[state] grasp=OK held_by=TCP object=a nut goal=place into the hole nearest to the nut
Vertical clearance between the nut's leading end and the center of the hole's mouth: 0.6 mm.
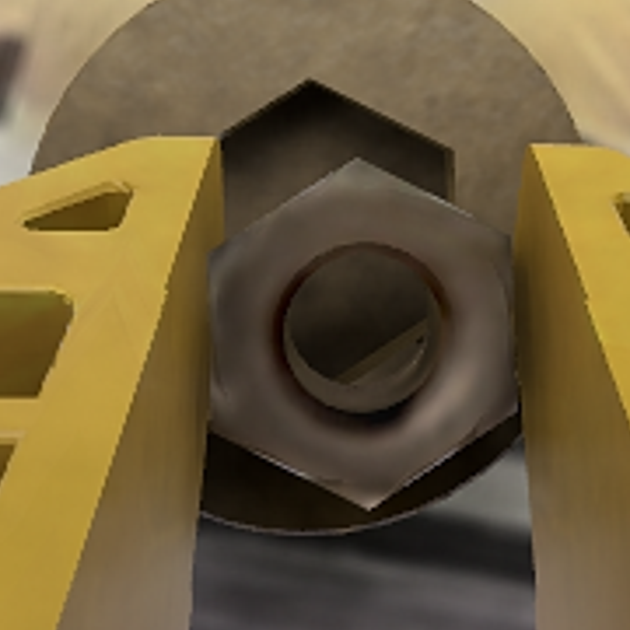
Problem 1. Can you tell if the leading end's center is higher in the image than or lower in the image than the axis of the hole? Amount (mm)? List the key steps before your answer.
Leading end at (358,314), hole at (314,239)
Gap along the axis ≈ 0.6 mm
Pushed straight in, it lands at (358,313)
Its miss has a component of 74.3 px down in the image
Scale that way ≈ 14.78 px/mm
Offset = 74.3 / 14.78 = 5.0 mm
So: 5.0 mm lower
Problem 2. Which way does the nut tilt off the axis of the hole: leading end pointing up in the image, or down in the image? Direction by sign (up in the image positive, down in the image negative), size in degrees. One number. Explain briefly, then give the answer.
Leading end at (358,314)
10 mm back along its center line: (362,329)
If it were straight, that would be at (361,330)
The difference has a component of 0.7 px up in the image
At about 16.44 px/mm, that's 0.7 / 16.44 = 0.0 mm
Its rear end leans asin(0.0 / 10) = 0° that way
So: 0
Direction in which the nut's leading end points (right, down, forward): [-0.10, 0.10, 0.99]
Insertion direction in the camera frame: [-0.09, 0.09, 0.99]
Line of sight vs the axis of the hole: 3 degrees
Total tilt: 0 degrees
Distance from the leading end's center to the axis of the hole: 5.9 mm
